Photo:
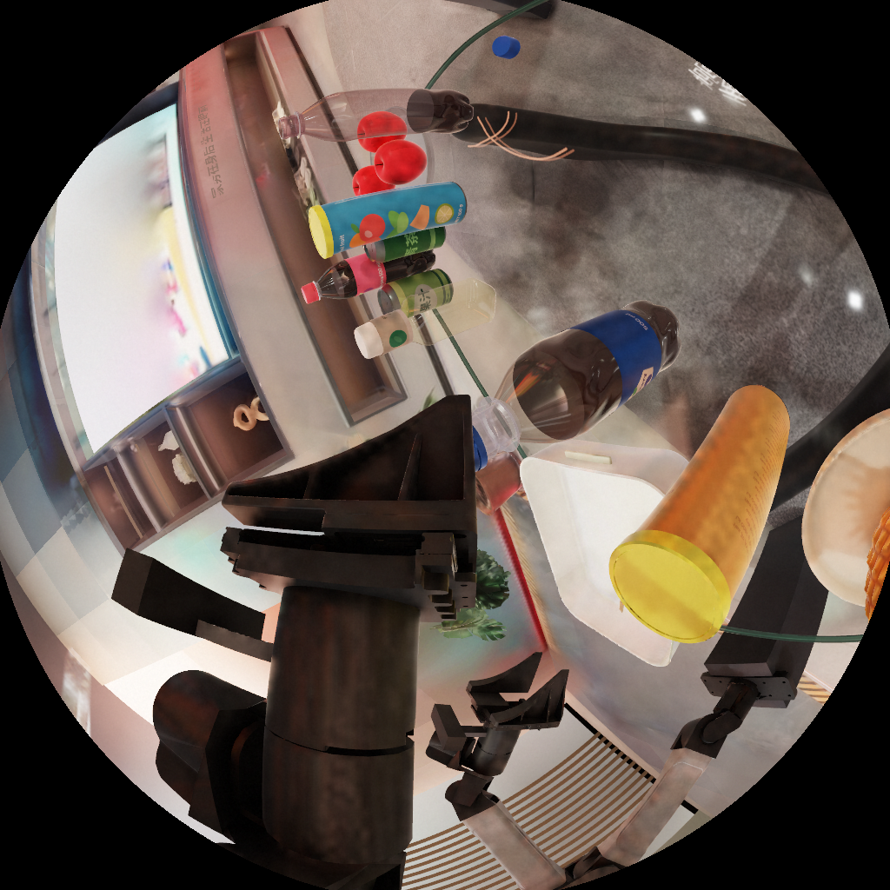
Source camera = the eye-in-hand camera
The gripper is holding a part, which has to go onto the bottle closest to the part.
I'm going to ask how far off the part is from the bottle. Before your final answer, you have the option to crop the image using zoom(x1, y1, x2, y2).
zoom(410, 400, 510, 500)
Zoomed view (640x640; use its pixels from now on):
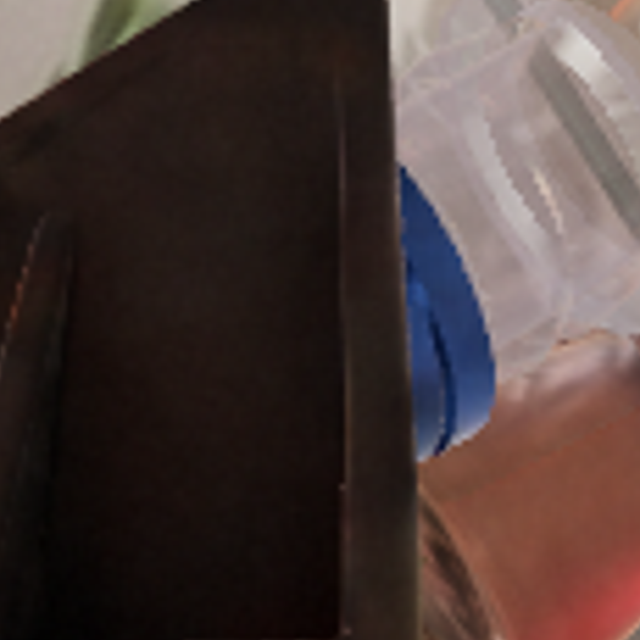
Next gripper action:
It's lined up and straight, so slide it straight on.
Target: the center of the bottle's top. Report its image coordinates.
(396, 256)
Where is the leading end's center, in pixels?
(376, 267)
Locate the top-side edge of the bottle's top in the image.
(317, 121)
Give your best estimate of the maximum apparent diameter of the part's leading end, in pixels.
381 px
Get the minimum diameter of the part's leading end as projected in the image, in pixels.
145 px
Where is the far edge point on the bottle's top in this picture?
(346, 285)
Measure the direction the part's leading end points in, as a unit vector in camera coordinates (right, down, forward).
[0.83, -0.46, 0.31]
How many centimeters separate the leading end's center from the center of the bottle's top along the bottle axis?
0.2 cm
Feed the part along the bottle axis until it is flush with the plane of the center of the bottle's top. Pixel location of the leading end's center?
(397, 255)
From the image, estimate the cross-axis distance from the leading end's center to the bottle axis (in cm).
0.0 cm
